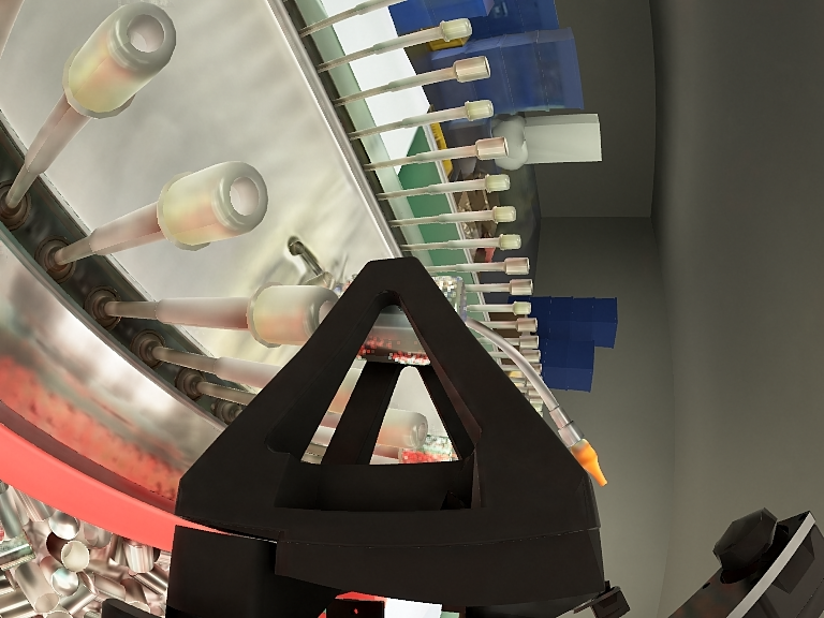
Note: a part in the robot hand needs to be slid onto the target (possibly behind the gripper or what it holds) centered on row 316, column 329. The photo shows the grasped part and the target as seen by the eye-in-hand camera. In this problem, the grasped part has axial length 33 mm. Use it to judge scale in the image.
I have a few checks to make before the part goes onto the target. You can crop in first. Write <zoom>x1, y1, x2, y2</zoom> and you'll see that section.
<zoom>260, 160, 560, 460</zoom>
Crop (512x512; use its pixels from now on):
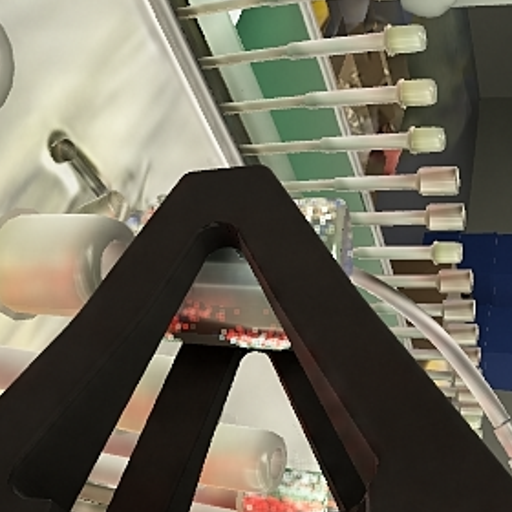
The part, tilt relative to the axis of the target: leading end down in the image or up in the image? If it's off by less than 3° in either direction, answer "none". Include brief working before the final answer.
Leading end at (160, 267)
30 mm back along its center line: (332, 275)
If it were straight, that would be at (322, 275)
The difference has a component of 0.2 px up in the image
At about 6.24 px/mm, that's 0.2 / 6.24 = 0.0 mm
Its rear end leans asin(0.0 / 30) = 0° that way
Answer: none
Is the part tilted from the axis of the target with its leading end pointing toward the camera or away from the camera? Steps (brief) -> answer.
If it were straight, the part would be seen about 56° from end-on
It's seen about 70° from end-on
Its rear end leans 70 - 56 = 14° away from the camera, so its leading end points toward the camera
Answer: toward
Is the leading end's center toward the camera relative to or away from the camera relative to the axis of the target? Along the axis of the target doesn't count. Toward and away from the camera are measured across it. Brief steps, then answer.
Leading end at (160, 267), target at (119, 267)
Gap along the axis ≈ 13.3 mm
Pushed straight on, it lands at (101, 264)
Its miss has a component of 17.6 px toward the camera
Scale that way ≈ 3.22 px/mm
Offset = 17.6 / 3.22 = 5.5 mm
Answer: toward
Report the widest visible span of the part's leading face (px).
146 px
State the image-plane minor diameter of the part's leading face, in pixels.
51 px
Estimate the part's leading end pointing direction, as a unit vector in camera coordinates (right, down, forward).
[-0.98, -0.04, 0.20]
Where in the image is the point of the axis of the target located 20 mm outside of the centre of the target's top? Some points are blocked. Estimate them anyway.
(209, 272)
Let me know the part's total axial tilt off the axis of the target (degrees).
13°
